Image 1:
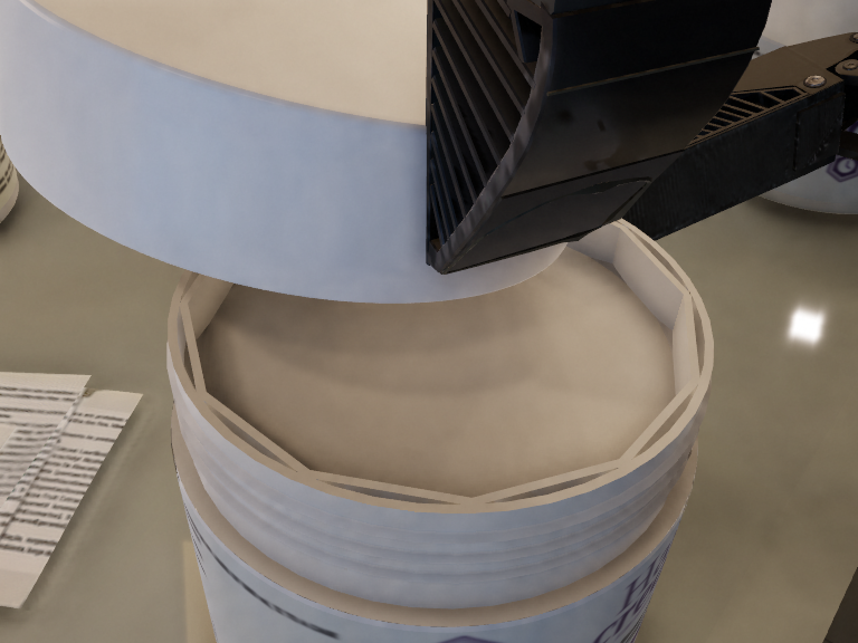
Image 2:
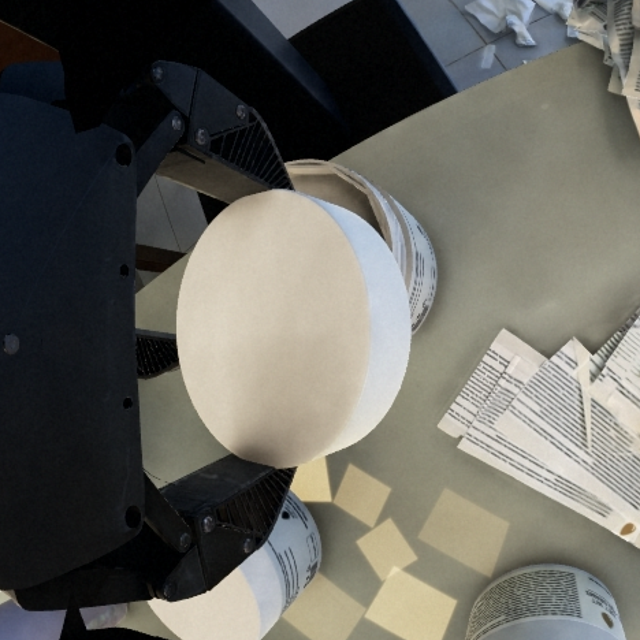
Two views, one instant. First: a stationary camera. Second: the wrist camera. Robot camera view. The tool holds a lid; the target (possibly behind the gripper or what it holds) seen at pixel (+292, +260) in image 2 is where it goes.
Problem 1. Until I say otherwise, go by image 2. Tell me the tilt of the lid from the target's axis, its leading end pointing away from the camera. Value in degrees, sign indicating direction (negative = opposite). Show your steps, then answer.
Leading end at (299, 328)
20 mm back along its center line: (264, 328)
If it were straight, that would be at (274, 328)
The difference has a component of 10.2 px farther from the camera
At about 2.31 px/mm, that's 10.2 / 2.31 = 4.4 mm
Its tail end leans asin(4.4 / 20) = 13° that way, so its leading end points closer to the camera
Answer: -13
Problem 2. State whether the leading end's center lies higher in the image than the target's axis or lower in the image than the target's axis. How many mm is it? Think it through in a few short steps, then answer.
Leading end at (299, 328), target at (292, 260)
Gap along the axis ≈ 17.5 mm
Pushed straight on, it lands at (318, 327)
Its miss has a component of 63.9 px down in the image
Scale that way ≈ 2.28 px/mm
Offset = 63.9 / 2.28 = 28.0 mm
Answer: Lower, 28.0 mm
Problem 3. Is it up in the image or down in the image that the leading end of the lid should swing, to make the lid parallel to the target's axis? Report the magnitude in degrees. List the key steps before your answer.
Leading end at (299, 328)
20 mm back along its center line: (264, 328)
If it were straight, that would be at (274, 328)
The difference has a component of 1.7 px down in the image
At about 2.75 px/mm, that's 1.7 / 2.75 = 0.6 mm
Its tail end leans asin(0.6 / 20) = 2° that way, so its leading end points up in the image
Answer: Down, 2°
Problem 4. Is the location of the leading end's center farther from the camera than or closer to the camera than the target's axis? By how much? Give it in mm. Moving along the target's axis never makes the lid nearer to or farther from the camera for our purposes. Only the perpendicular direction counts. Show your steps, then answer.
Image 2: leading end at (299, 328), target at (292, 260)
Image 1: leading end at (308, 147), target at (442, 297)
Let g be the gap along the axis, d the offset away from image 2's camera, and s the offset downward in image 2
s ≈ 28.1 mm
In image 2 it looks -9.6 mm out along the axis: 0.49 g + 0.86 d - 0.12 s = -9.6
In image 1 it looks 26.1 mm out along the axis: 0.79 g + 0.22 d + 0.57 s = 26.1
Solving: g = 17.6 mm, d = -17.3 mm
Answer: Closer, 17.3 mm
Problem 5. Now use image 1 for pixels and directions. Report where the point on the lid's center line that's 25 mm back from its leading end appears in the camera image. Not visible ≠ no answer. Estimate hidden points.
(332, 9)
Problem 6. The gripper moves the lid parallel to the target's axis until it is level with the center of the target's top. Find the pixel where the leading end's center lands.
(313, 227)
